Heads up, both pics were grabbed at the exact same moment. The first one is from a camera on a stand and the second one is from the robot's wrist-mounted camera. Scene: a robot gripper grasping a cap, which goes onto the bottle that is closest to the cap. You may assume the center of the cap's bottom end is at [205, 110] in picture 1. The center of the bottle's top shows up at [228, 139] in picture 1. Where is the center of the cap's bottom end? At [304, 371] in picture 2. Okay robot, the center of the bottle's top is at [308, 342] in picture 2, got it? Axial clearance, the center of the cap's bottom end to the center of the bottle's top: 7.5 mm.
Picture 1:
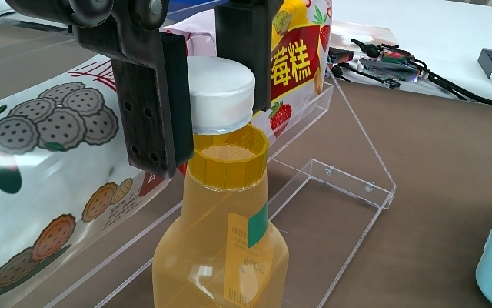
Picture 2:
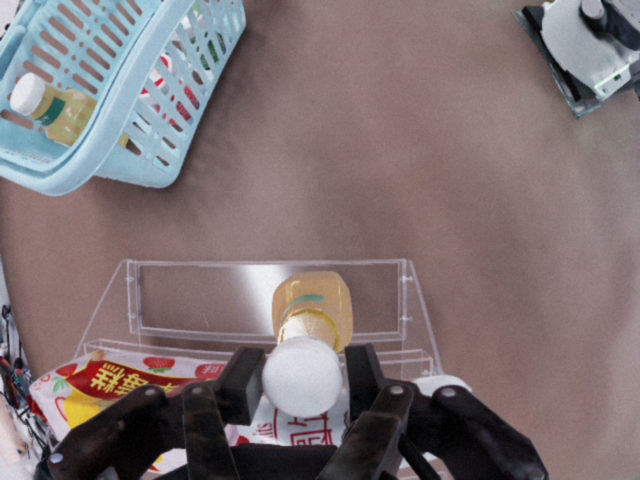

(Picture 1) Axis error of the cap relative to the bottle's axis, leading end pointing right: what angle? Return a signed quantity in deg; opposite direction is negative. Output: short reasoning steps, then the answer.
Leading end at [205, 110]
10 mm back along its center line: [206, 88]
If it were straight, that would be at [206, 88]
The difference has a component of 0.5 px right
At about 2.49 px/mm, that's 0.5 / 2.49 = 0.2 mm
Its back end leans asin(0.2 / 10) = 1° that way, so its leading end points left
So: -1
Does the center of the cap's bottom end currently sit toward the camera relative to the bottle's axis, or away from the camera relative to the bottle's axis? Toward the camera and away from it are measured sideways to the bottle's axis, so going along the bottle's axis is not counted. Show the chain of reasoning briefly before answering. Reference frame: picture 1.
Picture 1: leading end at [205, 110], bottle at [228, 139]
Picture 2: leading end at [304, 371], bottle at [308, 342]
Let g be the gap along the axis, d the offset away from picture 1's camera, and s the offset to the right in picture 1
s ≈ -9.8 mm
In picture 1 it looks 11.4 mm out along the axis: 0.85 g + 0.53 d + 0.02 s = 11.4
In picture 2 it looks 0.3 mm across the axis (right is positive): -0.69 d - 0.73 s = 0.3
Solving: g = 7.4 mm, d = 9.9 mm
So: away
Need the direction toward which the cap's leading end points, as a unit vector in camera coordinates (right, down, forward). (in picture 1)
[-0.09, 0.83, 0.56]
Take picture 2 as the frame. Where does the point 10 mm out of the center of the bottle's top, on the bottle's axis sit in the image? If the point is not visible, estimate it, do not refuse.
[307, 347]
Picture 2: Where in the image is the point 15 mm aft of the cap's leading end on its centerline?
[301, 382]
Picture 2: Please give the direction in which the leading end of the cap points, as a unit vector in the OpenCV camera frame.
[0.02, 0.06, 1.00]
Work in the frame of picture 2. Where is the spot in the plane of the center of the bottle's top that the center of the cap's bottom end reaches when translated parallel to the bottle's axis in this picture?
[304, 366]
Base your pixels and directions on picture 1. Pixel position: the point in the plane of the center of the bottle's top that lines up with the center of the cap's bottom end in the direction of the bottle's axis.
[205, 126]
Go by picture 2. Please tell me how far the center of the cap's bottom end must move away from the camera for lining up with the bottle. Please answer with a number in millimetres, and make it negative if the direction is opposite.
-13.9
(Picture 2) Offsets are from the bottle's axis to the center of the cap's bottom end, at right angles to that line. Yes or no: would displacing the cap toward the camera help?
Yes
